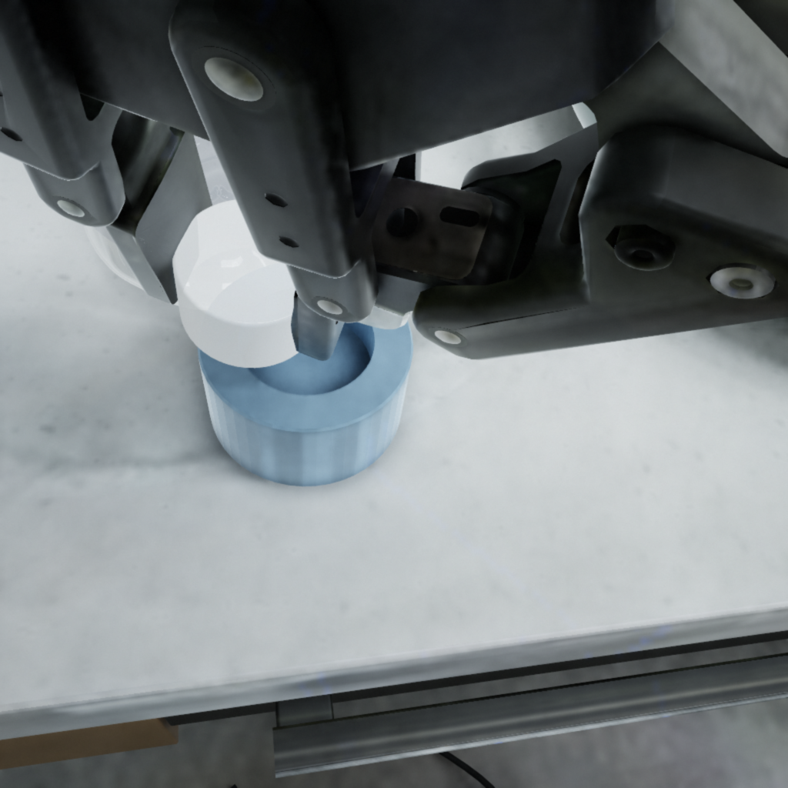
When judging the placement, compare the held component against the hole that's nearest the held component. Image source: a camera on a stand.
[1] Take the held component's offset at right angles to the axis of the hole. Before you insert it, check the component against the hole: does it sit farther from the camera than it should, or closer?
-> Farther
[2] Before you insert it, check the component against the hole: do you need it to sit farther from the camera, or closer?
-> Closer
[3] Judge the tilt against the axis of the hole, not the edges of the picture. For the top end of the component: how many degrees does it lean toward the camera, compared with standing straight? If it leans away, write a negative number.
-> +9°
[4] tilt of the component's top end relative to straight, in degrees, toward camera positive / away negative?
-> +9°
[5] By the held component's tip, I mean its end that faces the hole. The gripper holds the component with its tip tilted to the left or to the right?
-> The tip is tilted to the left.
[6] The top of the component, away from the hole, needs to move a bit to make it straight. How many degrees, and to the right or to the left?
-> 4° to the left
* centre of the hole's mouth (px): x=307, y=338
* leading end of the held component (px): x=251, y=305
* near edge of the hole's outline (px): x=311, y=395
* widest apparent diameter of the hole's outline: 137 px
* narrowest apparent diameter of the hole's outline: 108 px
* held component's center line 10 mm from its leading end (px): x=251, y=280
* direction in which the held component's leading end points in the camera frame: [-0.17, 0.41, 0.90]
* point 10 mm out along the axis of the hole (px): x=307, y=309
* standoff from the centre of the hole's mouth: 9.4 mm
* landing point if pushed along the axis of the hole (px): x=253, y=332
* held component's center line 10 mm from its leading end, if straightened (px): x=248, y=274
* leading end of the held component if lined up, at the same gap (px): x=307, y=311
